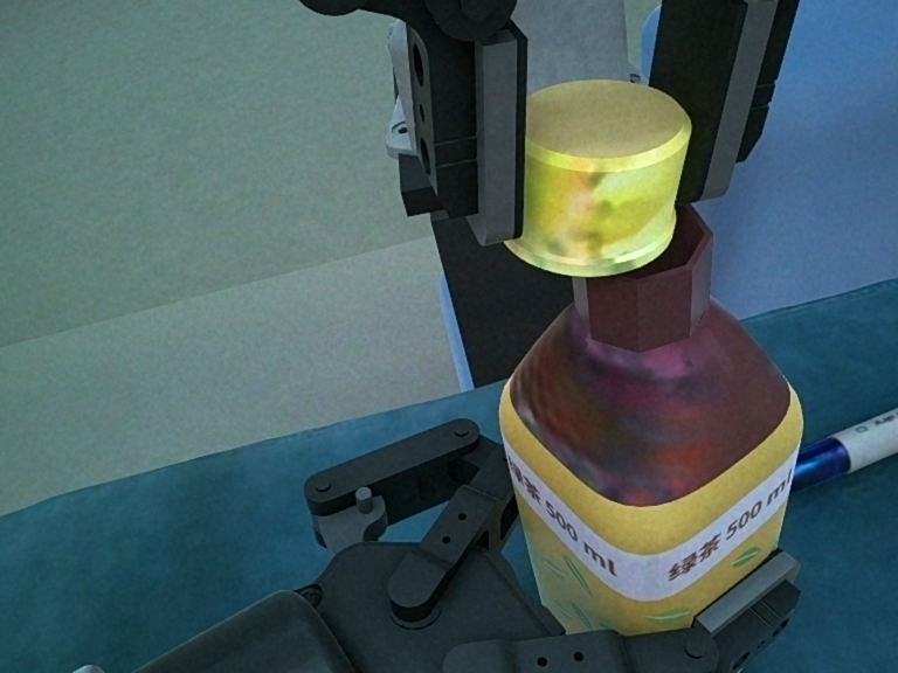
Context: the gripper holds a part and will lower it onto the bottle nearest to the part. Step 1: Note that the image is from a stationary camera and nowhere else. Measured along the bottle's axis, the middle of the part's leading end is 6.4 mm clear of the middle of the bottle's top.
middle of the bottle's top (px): (638, 235)
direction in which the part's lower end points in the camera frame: [0.03, 0.72, 0.70]
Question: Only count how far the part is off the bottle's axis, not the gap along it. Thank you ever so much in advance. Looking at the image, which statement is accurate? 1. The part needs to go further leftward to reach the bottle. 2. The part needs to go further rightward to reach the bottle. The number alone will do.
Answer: 2
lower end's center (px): (584, 223)
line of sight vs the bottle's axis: 50°
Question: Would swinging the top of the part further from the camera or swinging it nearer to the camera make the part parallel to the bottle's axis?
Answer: nearer
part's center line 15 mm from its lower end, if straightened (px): (578, 158)
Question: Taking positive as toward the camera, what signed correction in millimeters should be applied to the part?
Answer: -2.9 mm
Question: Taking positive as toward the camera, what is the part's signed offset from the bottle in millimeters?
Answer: +2.9 mm
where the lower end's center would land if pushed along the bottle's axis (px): (586, 249)
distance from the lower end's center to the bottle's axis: 10.6 mm
